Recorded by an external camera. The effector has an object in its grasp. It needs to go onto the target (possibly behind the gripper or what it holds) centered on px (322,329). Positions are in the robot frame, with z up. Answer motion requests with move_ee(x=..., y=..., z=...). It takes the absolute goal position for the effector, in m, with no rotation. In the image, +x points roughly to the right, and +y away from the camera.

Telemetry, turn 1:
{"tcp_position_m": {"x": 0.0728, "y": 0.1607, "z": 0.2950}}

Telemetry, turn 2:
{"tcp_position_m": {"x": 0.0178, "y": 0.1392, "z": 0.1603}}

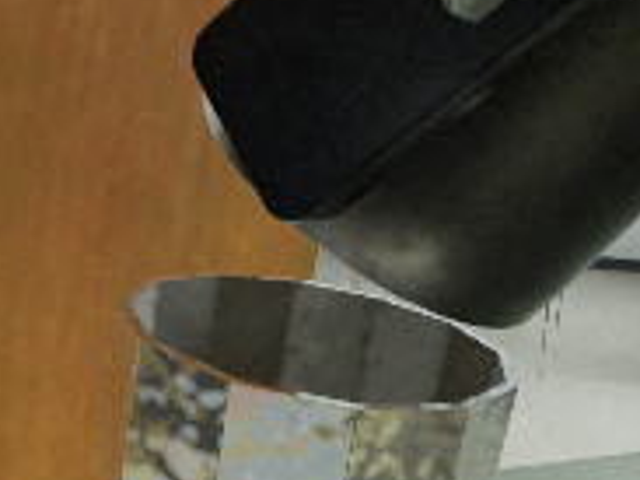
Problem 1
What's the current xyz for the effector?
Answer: {"x": 0.0178, "y": 0.1392, "z": 0.1603}
